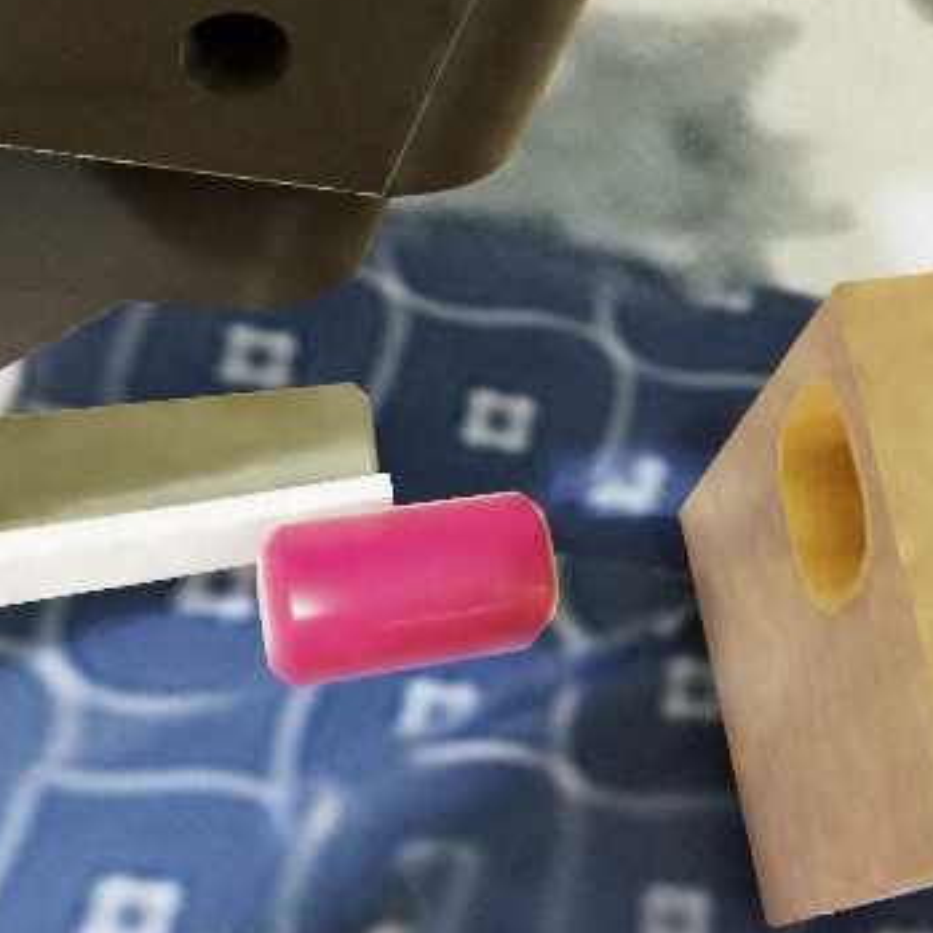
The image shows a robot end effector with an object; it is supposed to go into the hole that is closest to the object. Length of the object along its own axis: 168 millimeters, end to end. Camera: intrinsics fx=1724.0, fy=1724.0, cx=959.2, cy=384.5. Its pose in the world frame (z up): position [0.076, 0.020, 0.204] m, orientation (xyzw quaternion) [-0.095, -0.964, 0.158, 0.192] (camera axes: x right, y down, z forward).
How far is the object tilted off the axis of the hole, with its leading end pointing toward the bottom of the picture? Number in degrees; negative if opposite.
+2
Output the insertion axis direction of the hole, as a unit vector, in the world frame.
[-1.00, 0.00, 0.00]
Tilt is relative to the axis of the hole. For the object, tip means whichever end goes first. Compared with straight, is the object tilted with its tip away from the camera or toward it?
It's tilted with its tip away from the camera.
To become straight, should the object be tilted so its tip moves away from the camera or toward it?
It should be tilted so its tip moves toward the camera.
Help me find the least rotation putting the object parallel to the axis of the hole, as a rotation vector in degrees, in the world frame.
[0, 3, 1]
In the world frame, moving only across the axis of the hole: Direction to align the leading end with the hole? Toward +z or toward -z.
-z
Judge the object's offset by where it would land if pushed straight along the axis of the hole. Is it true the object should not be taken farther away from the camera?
No
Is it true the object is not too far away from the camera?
Yes
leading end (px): [540, 568]
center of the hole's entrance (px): [821, 496]
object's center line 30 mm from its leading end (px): [115, 626]
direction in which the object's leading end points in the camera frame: [0.89, -0.09, 0.45]
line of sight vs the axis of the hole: 71°
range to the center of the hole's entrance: 14.7 cm
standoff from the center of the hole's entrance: 24.3 mm
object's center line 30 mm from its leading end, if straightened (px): [117, 638]
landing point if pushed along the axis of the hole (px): [832, 520]
